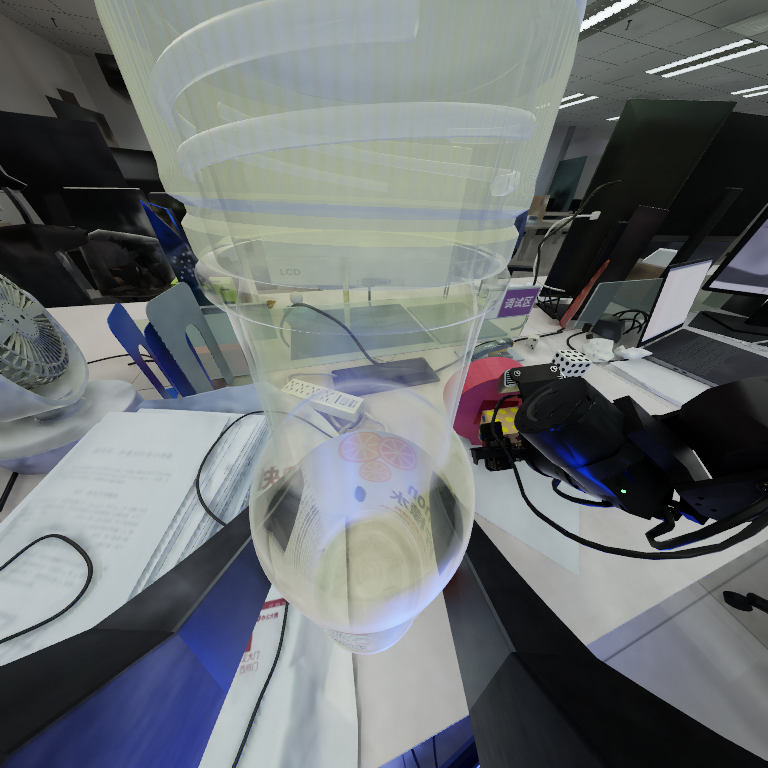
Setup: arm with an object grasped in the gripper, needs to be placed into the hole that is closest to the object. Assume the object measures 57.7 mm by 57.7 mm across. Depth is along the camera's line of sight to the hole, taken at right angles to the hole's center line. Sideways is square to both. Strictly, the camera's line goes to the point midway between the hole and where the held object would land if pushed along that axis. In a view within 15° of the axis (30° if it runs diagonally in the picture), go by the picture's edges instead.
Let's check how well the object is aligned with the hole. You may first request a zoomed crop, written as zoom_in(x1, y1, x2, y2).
zoom_in(470, 370, 570, 470)
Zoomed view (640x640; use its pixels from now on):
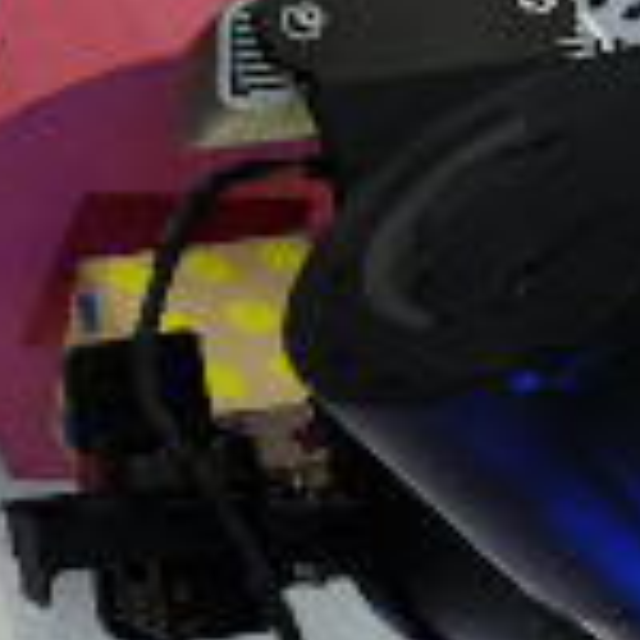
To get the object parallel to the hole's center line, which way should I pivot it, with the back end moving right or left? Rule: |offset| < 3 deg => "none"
left
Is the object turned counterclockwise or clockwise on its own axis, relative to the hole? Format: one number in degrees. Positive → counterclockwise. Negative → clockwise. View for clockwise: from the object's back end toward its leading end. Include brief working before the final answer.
Across its leading end, its midline runs from (62, 348) to (277, 320)
Matched to the hole, that would run from (64, 338) to (274, 330)
So it's rolled about 7° counterclockwise
Answer: 7
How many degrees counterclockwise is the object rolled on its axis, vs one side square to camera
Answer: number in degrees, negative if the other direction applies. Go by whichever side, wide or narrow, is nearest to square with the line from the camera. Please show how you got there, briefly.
Across its leading end, its midline runs from (62, 348) to (277, 320)
Square to the camera, that would run from (74, 394) to (269, 271)
So it's rolled about 36° clockwise
Answer: -36
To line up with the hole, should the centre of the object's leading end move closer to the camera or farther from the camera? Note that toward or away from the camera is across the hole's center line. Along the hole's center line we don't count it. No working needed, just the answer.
closer
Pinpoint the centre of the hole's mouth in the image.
(160, 277)
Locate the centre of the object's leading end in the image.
(170, 334)
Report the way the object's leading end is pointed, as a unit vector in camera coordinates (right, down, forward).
[-0.09, -0.49, 0.87]
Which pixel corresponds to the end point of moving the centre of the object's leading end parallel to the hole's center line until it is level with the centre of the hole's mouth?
(156, 305)
